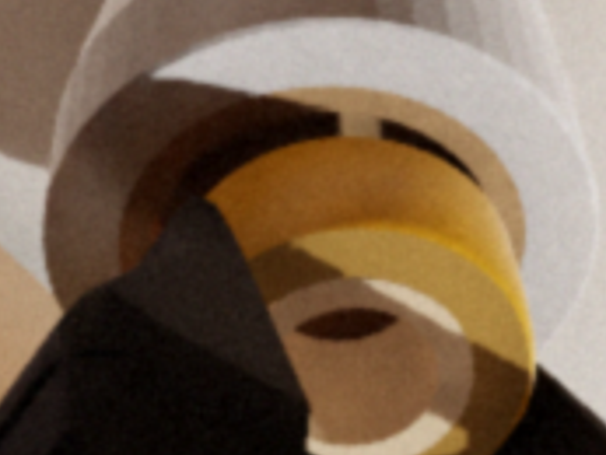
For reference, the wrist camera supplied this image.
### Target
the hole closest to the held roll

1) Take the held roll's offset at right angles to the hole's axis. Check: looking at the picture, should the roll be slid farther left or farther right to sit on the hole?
Farther left

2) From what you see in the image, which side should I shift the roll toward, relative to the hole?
The left

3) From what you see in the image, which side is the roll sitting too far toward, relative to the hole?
The right

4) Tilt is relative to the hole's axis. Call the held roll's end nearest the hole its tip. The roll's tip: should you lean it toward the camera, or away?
toward

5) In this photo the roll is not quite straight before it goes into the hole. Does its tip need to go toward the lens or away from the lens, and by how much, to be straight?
Toward the lens, 6.7°
